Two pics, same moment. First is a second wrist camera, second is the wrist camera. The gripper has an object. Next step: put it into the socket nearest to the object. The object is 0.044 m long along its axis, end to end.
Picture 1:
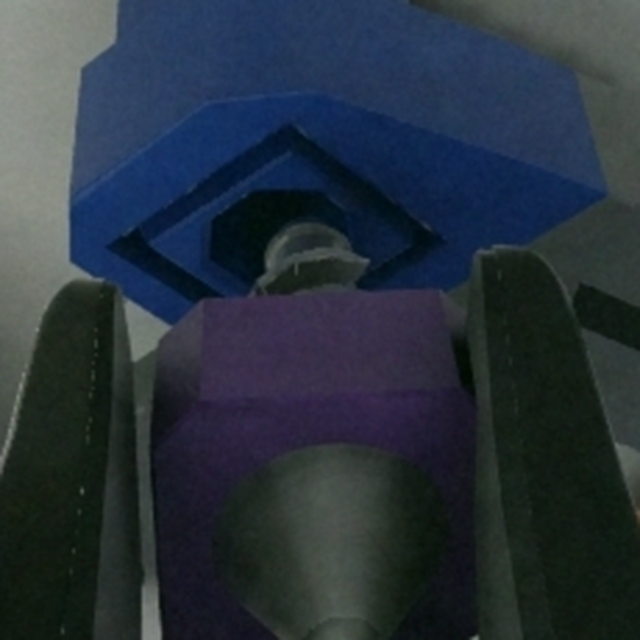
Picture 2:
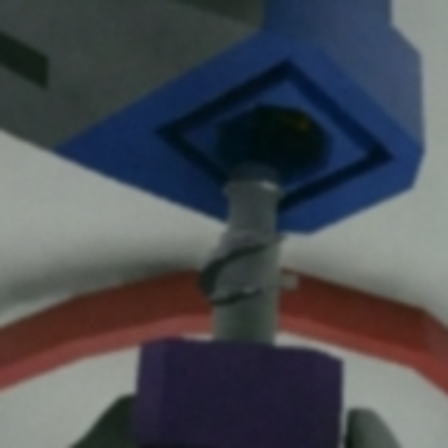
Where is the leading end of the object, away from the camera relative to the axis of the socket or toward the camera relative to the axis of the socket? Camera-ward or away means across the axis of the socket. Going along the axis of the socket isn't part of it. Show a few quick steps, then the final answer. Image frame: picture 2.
Picture 2: leading end at (255,170), socket at (273,145)
Picture 1: leading end at (307,242), socket at (282,246)
Let g be the gap along the axis, d the offset away from picture 2's camera, and s the offset to the right in picture 2
s ≈ -1.9 mm
In picture 2 it looks 3.0 mm out along the axis: 0.75 g + 0.66 d + 0.01 s = 3.0
In picture 1 it looks -0.2 mm out along the axis: 0.75 g - 0.66 d - 0.03 s = -0.2
Solving: g = 1.8 mm, d = 2.5 mm
Final answer: away
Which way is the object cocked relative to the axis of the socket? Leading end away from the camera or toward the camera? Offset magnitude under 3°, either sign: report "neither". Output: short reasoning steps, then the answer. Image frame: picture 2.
If it were straight, the object would be seen about 50° from end-on
It's seen about 67° from end-on
Its rear end leans 67 - 50 = 17° away from the camera, so its leading end points toward the camera
Final answer: toward
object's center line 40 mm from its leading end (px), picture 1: (338,612)
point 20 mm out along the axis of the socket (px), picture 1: (293,452)
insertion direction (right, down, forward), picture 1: [-0.11, -0.66, 0.75]
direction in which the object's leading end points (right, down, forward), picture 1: [-0.12, -0.41, 0.91]
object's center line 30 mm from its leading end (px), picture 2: (236,432)
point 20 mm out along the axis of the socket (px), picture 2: (263,288)
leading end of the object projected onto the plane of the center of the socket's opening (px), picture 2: (256,158)
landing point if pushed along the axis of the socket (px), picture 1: (305,225)
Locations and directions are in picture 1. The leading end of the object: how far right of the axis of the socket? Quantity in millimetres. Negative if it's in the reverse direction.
2.0
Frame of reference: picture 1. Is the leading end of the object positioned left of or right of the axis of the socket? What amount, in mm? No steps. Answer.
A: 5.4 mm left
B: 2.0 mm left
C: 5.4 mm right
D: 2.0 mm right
D
